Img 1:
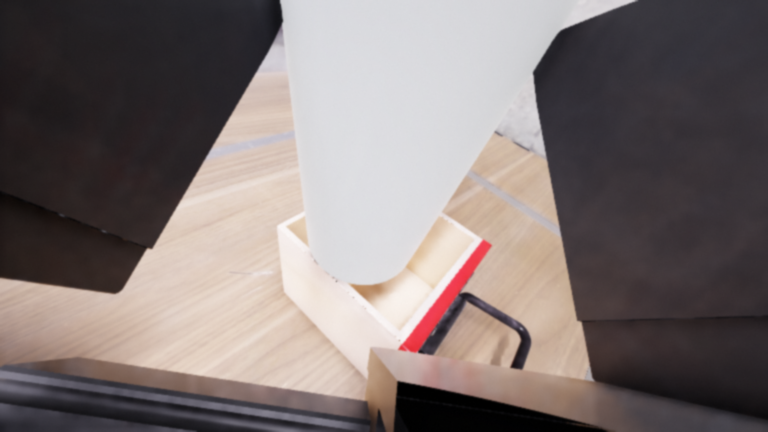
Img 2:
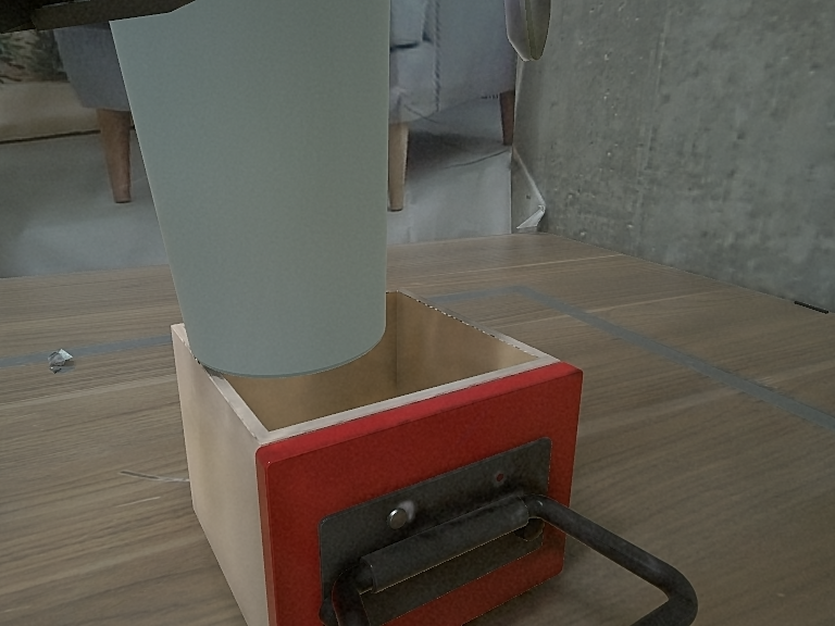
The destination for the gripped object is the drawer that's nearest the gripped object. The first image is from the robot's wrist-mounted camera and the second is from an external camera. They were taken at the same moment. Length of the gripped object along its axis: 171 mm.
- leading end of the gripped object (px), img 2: (290, 333)
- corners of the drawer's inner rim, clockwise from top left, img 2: (182, 325), (397, 291), (541, 360), (268, 433)
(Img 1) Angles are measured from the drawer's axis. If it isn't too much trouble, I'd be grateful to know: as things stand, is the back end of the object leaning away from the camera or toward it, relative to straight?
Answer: Toward
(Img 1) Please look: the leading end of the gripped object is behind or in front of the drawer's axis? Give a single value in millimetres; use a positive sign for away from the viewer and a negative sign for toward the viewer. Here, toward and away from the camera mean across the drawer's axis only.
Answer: -15.7
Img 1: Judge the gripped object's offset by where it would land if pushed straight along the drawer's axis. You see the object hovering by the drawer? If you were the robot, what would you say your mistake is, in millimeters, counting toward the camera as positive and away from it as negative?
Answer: +15.7 mm
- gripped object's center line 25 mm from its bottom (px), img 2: (283, 271)
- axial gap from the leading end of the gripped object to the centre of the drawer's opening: 5.3 mm
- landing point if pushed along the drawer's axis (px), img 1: (360, 242)
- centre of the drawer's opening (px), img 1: (387, 233)
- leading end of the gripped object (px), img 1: (361, 237)
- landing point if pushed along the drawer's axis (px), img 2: (291, 346)
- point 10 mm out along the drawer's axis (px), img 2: (350, 317)
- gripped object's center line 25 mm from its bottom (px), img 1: (367, 214)
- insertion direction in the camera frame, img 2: [-0.02, 0.95, 0.32]
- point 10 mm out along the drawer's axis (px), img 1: (390, 224)
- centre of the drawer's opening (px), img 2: (351, 342)
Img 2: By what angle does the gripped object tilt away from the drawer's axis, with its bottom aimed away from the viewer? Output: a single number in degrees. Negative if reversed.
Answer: 4
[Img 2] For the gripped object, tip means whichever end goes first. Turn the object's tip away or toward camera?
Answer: toward
